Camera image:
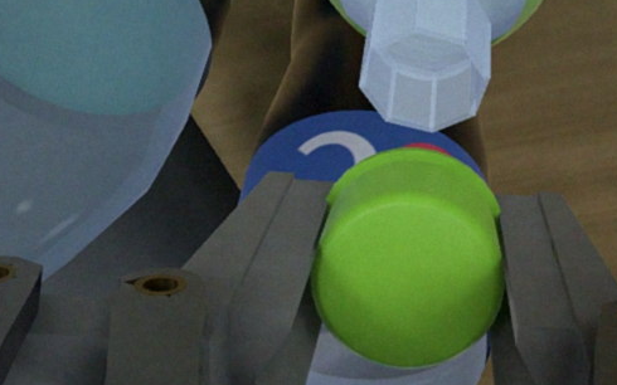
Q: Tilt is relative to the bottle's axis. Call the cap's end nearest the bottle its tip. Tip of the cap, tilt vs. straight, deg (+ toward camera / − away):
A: -28°

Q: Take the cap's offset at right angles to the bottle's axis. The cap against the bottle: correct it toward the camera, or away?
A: toward the camera

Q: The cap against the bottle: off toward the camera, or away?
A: away

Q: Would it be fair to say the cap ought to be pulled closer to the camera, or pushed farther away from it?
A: pulled
